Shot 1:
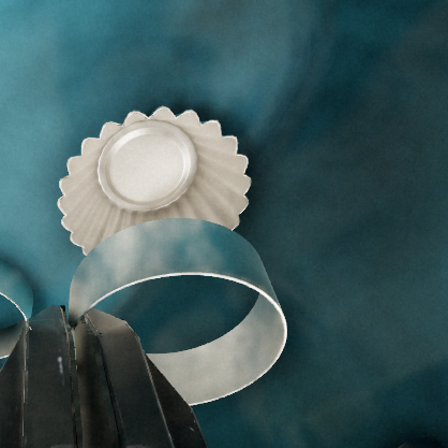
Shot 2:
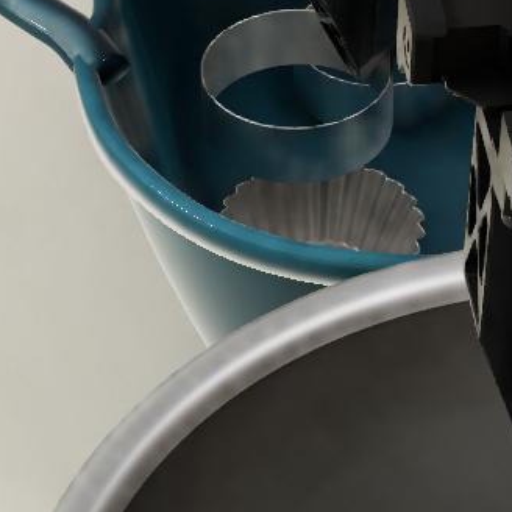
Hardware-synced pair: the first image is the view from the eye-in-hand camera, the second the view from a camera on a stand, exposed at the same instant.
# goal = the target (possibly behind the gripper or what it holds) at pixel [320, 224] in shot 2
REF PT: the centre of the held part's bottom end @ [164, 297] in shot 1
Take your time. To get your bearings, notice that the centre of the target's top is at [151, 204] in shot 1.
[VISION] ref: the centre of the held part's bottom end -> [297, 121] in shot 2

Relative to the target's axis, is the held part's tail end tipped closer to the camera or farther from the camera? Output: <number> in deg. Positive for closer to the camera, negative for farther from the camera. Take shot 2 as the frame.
1
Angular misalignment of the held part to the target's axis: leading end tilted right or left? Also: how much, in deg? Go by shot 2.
1 deg right
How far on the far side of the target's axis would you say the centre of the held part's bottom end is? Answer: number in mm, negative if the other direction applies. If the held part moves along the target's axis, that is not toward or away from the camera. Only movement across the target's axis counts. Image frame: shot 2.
4.8
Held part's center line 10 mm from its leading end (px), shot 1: [168, 327]
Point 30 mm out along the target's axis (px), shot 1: [161, 276]
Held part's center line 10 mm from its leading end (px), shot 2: [297, 90]
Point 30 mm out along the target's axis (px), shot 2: [320, 133]
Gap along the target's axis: 29.7 mm
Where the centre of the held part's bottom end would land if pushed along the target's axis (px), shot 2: [298, 212]
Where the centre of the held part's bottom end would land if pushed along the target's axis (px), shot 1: [154, 226]
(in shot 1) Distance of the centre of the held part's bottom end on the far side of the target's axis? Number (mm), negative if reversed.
7.4
